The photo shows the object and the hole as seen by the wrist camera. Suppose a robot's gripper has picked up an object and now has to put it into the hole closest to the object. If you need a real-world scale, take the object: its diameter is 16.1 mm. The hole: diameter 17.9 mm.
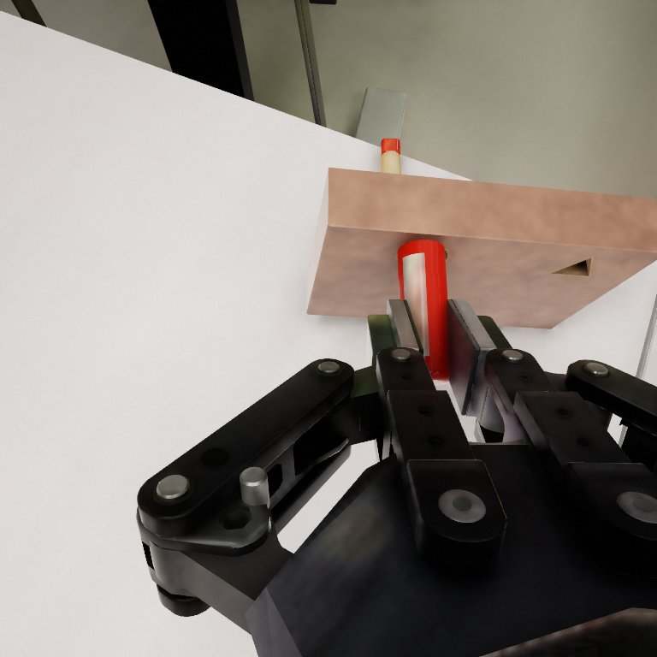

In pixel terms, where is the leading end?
(420, 249)
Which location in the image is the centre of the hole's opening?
(422, 257)
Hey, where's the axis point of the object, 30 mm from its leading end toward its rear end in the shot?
(424, 333)
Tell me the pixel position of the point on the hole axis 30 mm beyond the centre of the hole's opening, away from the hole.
(427, 335)
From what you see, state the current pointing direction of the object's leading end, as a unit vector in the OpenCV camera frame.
[0.01, -0.96, 0.29]
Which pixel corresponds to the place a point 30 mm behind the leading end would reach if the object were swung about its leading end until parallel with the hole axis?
(425, 331)
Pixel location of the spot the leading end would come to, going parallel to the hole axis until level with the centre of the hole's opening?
(420, 245)
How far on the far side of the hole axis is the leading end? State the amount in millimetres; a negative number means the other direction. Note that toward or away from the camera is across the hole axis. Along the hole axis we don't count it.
-9
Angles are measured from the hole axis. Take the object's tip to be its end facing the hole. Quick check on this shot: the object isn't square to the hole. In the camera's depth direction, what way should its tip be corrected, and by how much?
Away from the camera, 4°
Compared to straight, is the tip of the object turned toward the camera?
Yes
